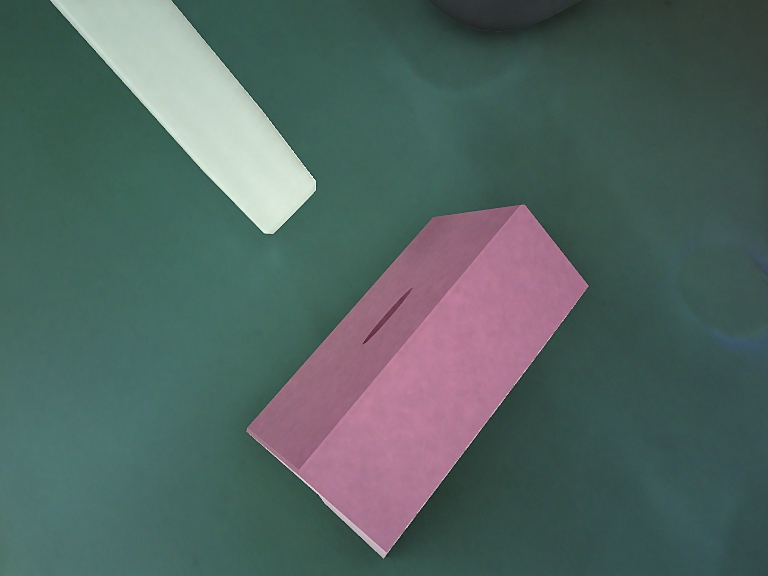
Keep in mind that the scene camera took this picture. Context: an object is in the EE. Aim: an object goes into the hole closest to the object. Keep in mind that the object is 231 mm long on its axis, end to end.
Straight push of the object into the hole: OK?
No. Tilt the object's back end 2.3° left and 8.3° farther from the camera, pivoting on its leading end. Shift the object 0.8 mm left and 1.4 mm farther from the camera. Then guide it straight in.
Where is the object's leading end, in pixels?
(294, 211)
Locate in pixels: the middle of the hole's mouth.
(388, 315)
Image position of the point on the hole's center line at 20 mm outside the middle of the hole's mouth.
(331, 255)
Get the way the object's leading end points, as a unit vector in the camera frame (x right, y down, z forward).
[0.57, 0.68, 0.46]
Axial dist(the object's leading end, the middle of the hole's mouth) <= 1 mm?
No
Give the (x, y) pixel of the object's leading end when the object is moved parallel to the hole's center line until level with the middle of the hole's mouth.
(391, 314)
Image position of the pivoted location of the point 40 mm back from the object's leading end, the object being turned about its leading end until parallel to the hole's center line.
(157, 65)
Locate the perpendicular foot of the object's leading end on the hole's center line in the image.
(291, 213)
